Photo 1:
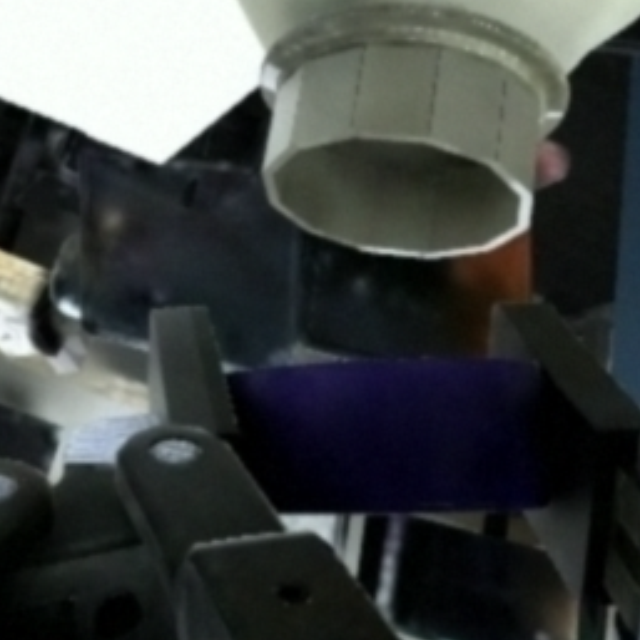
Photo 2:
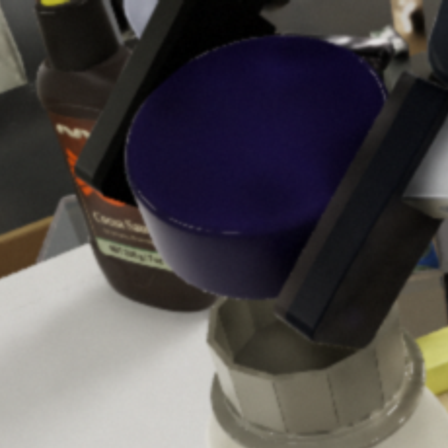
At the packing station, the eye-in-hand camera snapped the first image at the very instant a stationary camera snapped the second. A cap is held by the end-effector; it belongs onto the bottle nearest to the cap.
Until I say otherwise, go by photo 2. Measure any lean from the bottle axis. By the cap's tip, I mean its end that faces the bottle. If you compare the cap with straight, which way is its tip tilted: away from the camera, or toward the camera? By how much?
Away from the camera, 18.4 degrees
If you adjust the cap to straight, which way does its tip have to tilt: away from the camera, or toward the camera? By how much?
Toward the camera, 18.4 degrees
